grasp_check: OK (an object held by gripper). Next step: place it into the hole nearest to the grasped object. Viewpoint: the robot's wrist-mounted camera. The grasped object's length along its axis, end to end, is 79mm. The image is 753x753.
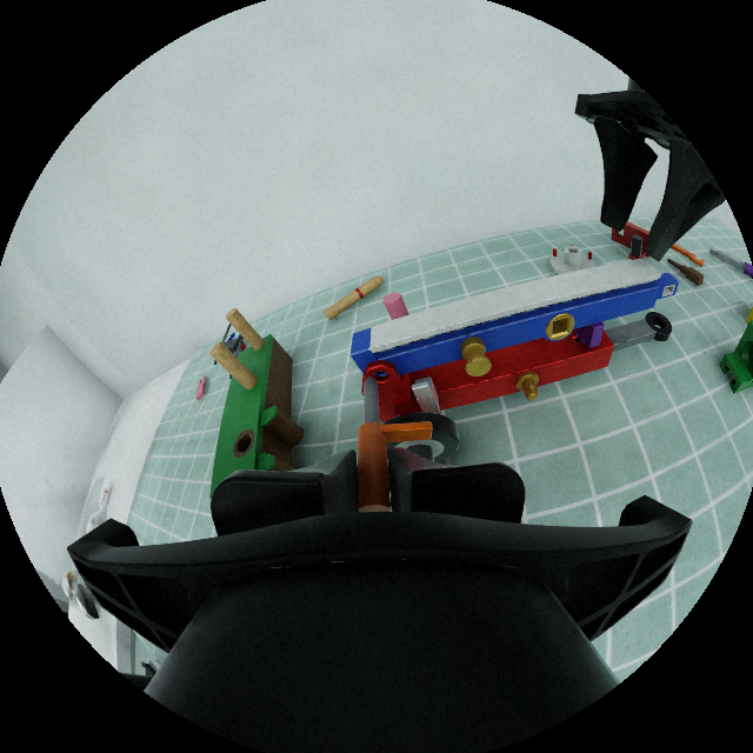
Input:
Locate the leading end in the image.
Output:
(370, 379)
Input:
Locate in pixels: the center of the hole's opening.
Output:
(380, 377)
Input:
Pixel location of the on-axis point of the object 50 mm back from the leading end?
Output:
(372, 452)
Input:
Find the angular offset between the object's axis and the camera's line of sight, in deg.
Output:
41.9°
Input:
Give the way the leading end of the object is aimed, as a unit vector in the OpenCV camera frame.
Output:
[-0.03, -0.66, 0.75]
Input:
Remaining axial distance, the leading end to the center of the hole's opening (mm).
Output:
2 mm
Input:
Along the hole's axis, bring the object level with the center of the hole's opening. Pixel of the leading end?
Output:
(370, 377)
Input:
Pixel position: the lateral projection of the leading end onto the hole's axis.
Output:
(380, 379)
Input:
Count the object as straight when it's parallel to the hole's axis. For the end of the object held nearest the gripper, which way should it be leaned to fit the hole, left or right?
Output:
left
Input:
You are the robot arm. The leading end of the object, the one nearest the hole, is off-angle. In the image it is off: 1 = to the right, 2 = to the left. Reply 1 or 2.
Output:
2
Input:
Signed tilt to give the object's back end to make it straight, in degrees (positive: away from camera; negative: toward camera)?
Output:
+8.0°
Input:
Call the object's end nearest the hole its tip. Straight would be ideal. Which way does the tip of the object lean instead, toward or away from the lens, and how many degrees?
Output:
Away from the lens, 8.0°
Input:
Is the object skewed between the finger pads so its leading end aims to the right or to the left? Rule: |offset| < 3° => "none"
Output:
none
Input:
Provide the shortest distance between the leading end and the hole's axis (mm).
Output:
6 mm
